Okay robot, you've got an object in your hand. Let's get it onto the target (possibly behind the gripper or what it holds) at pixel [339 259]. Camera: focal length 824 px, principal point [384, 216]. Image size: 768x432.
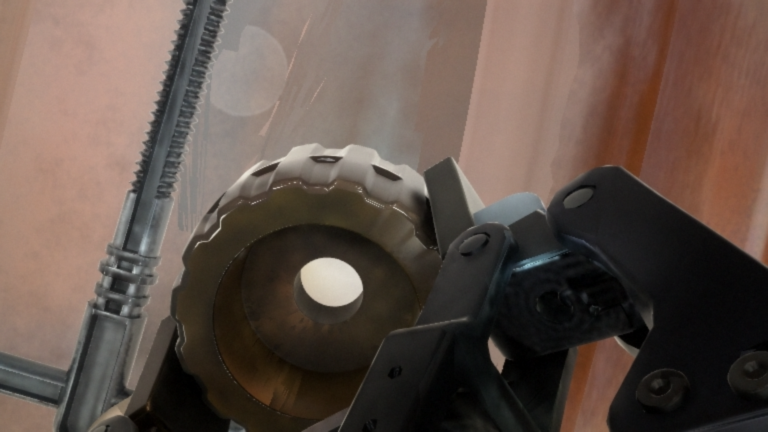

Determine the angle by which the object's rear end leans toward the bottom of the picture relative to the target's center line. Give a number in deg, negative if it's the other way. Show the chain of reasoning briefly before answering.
Leading end at [333, 273]
30 mm back along its center line: [317, 322]
If it were straight, that would be at [321, 304]
The difference has a component of 18.1 px toward the bottom of the picture
At about 5.04 px/mm, that's 18.1 / 5.04 = 3.6 mm
Its rear end leans asin(3.6 / 30) = 7° that way, so its leading end points toward the top of the picture
Answer: 7
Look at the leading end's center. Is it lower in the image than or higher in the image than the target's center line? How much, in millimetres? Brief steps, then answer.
Leading end at [333, 273], target at [339, 259]
Gap along the axis ≈ 5.3 mm
Pushed straight on, it lands at [335, 269]
Its miss has a component of 9.8 px toward the bottom of the picture
Scale that way ≈ 4.17 px/mm
Offset = 9.8 / 4.17 = 2.4 mm
Answer: lower, 2.4 mm
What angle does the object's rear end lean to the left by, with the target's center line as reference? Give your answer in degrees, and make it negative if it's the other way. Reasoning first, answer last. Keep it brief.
Leading end at [333, 273]
30 mm back along its center line: [317, 322]
If it were straight, that would be at [321, 304]
The difference has a component of 3.9 px to the left
At about 5.15 px/mm, that's 3.9 / 5.15 = 0.8 mm
Its rear end leans asin(0.8 / 30) = 2° that way, so its leading end points to the right
Answer: 2
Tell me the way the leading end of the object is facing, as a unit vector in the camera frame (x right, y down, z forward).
[0.05, -0.25, 0.97]
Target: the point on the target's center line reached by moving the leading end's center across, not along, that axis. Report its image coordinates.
[337, 263]
